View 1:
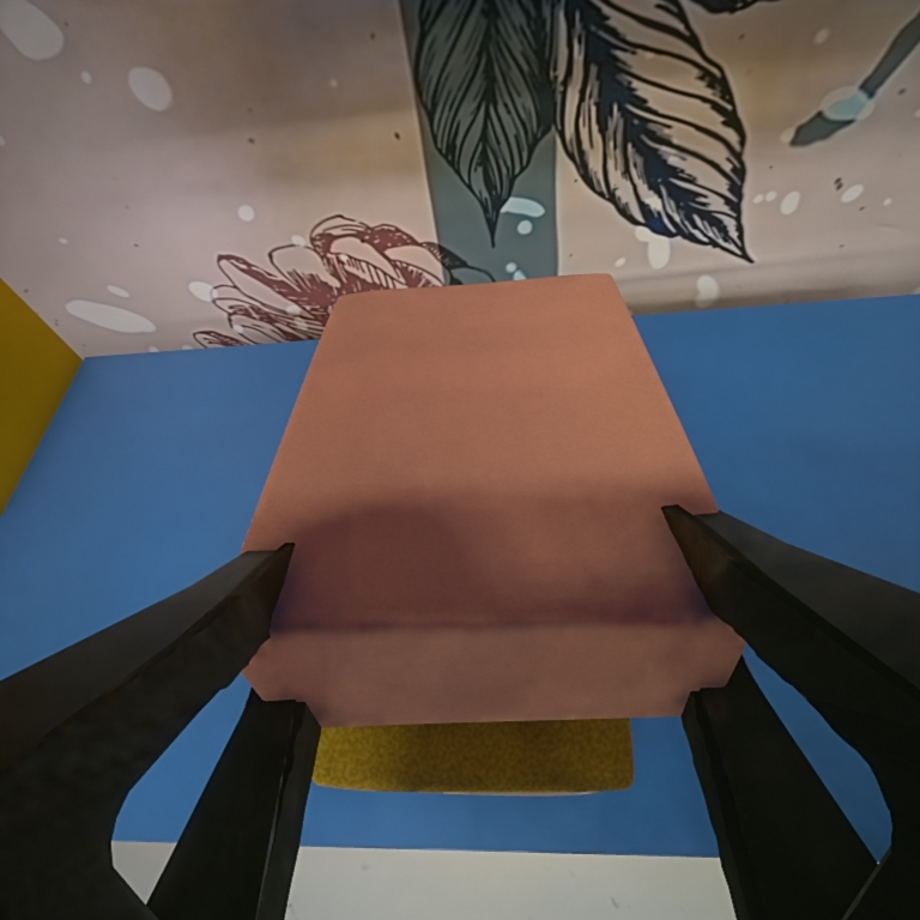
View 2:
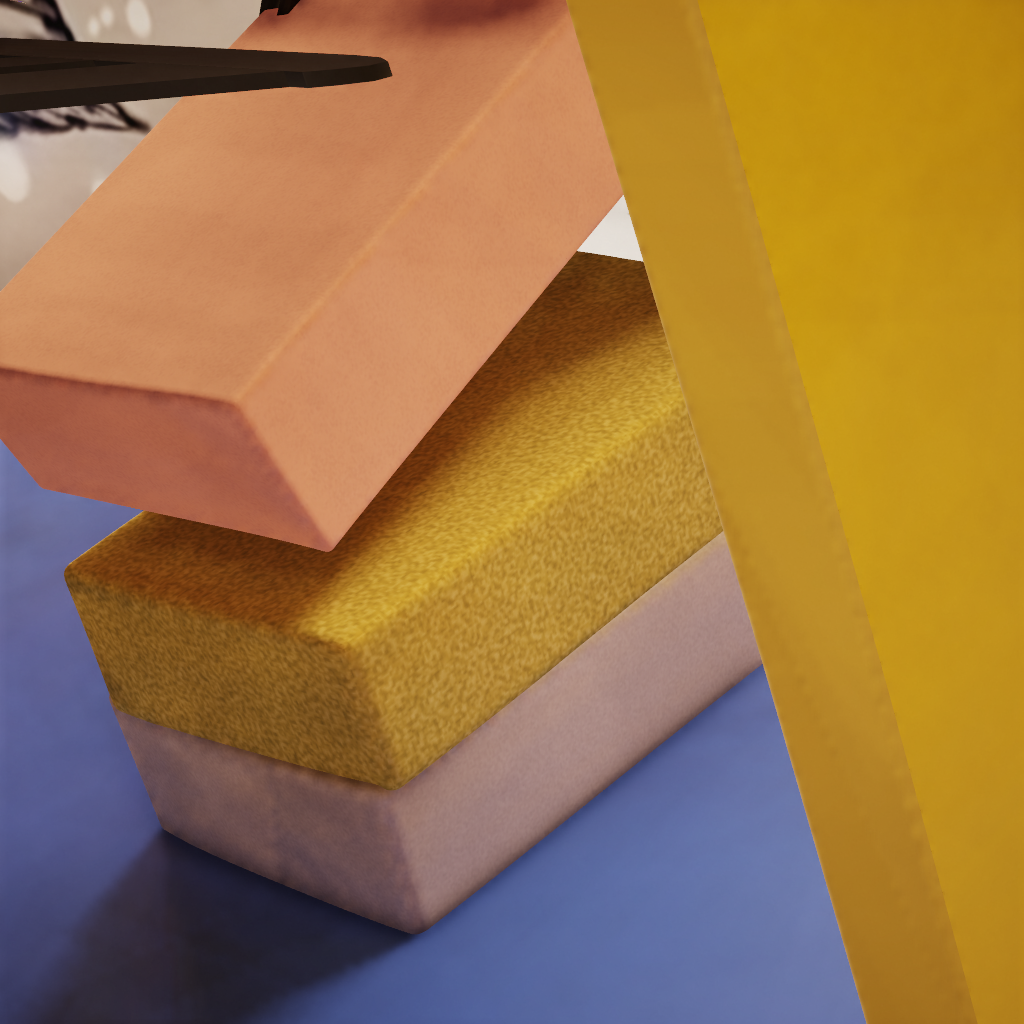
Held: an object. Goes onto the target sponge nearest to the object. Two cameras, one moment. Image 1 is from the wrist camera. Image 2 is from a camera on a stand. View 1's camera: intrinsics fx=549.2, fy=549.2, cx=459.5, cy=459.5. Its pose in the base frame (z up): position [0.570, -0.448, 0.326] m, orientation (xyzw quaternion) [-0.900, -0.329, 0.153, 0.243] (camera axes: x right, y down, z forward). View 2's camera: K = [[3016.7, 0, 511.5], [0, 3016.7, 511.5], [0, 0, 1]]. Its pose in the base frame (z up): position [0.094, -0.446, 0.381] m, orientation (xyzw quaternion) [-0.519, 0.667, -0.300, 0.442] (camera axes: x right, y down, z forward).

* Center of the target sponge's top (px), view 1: (469, 541)
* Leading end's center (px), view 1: (486, 499)
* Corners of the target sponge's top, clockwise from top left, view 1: (360, 386), (573, 368), (644, 790), (315, 797)
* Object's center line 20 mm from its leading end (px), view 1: (479, 431)
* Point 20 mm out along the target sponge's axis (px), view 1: (460, 505)
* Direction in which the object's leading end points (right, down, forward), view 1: [0.11, 0.73, 0.67]
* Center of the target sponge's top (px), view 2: (440, 417)
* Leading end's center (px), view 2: (371, 298)
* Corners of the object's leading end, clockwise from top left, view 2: (404, 87), (713, 93), (332, 554), (34, 499)
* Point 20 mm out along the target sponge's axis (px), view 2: (402, 302)
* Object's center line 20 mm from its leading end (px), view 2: (308, 198)
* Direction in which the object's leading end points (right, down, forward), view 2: [0.44, 0.71, 0.56]
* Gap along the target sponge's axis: 20.6 mm
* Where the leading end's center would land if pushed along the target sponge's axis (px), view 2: (410, 415)
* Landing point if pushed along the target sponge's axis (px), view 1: (492, 537)
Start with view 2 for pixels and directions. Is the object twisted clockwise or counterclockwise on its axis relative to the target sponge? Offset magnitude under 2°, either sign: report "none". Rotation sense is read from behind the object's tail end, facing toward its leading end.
none
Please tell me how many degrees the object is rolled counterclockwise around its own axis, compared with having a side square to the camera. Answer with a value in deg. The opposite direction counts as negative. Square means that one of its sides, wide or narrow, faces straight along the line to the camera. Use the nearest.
32
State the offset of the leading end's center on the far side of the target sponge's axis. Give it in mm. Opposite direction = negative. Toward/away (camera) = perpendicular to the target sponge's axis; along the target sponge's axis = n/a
4.3
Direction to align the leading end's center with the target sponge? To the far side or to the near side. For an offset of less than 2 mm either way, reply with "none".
Near side
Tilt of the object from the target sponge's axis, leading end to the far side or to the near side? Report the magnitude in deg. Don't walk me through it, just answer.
9° to the far side
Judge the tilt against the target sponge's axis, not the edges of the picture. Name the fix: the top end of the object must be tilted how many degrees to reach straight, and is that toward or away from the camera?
9 degrees away from the camera
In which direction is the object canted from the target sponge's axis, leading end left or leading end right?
Right
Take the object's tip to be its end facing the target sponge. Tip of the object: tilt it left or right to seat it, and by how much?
Left by 12°
